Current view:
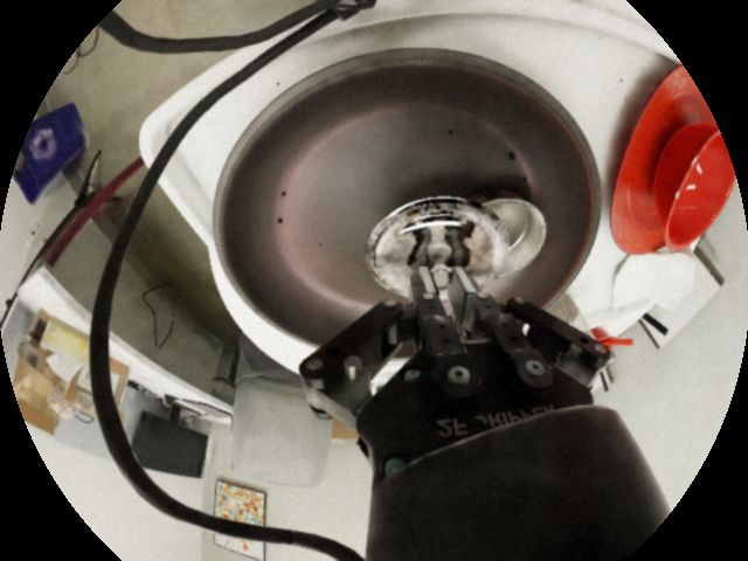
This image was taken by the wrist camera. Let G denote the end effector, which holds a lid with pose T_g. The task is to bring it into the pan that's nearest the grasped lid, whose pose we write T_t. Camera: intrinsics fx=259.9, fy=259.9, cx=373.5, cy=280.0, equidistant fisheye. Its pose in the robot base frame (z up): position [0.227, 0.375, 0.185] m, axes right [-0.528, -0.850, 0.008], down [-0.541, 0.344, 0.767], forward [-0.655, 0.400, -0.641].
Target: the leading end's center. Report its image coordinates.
(438, 257)

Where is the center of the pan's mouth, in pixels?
(419, 282)

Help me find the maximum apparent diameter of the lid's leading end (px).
144 px

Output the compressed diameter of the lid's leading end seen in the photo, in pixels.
103 px

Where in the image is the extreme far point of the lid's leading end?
(443, 298)

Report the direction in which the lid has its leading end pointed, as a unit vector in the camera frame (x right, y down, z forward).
[0.07, -0.78, 0.63]

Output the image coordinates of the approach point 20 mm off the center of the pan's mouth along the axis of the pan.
(422, 304)

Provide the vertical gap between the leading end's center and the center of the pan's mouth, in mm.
4.7 mm

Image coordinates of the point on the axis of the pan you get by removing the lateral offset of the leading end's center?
(420, 287)

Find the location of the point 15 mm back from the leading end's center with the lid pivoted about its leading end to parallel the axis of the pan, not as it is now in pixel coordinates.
(442, 274)

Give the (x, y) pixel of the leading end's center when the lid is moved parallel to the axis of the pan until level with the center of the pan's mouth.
(437, 252)

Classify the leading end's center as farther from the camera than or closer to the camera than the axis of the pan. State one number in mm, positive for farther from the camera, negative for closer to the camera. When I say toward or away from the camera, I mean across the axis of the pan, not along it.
-28.1

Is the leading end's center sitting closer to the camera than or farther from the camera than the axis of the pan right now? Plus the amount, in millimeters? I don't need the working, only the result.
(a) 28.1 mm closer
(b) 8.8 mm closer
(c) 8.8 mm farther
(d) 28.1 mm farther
a

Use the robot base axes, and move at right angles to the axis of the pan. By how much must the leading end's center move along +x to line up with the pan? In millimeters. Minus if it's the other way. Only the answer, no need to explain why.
-22.7

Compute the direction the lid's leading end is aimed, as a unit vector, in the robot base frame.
[-0.02, -0.07, -1.00]

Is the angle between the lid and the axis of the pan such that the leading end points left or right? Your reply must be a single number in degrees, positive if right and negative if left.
4.4

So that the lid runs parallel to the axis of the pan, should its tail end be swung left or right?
Right

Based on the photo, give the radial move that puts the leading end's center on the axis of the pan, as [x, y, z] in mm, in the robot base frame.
[-22.7, 23.4, 0.0]

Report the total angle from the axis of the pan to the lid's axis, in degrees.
4.4°
